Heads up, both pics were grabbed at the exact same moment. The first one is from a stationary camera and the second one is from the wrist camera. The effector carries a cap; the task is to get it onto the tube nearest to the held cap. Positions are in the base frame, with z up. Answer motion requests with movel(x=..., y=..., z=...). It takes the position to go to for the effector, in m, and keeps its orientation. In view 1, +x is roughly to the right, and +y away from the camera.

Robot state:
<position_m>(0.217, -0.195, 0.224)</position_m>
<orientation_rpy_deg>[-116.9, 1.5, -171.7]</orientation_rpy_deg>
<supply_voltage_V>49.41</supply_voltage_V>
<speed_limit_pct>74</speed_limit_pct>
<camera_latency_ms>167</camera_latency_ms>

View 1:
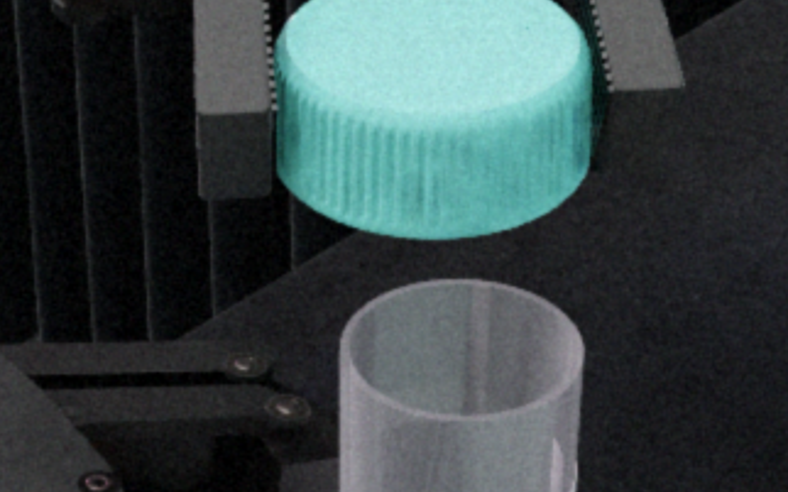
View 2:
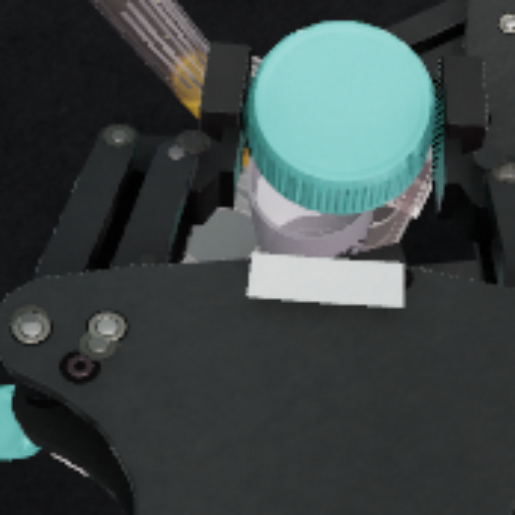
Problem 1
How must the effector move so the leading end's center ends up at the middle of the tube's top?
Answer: movel(x=0.221, y=-0.193, z=0.197)

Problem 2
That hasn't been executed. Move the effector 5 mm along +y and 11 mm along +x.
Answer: movel(x=0.228, y=-0.190, z=0.224)
